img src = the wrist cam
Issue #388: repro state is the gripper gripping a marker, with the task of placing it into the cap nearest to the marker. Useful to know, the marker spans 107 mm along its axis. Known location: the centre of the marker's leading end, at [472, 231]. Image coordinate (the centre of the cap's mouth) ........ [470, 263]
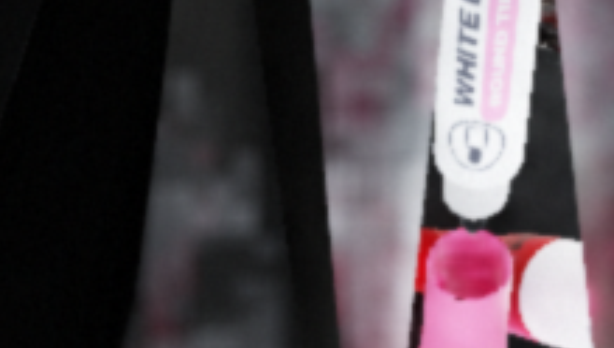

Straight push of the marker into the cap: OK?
Yes. It's lined up and straight, so guide it straight in.
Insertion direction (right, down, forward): [-0.08, 0.73, 0.68]
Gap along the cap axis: 6.9 mm
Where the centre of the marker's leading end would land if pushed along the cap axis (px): [469, 263]
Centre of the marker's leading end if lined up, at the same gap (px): [472, 231]
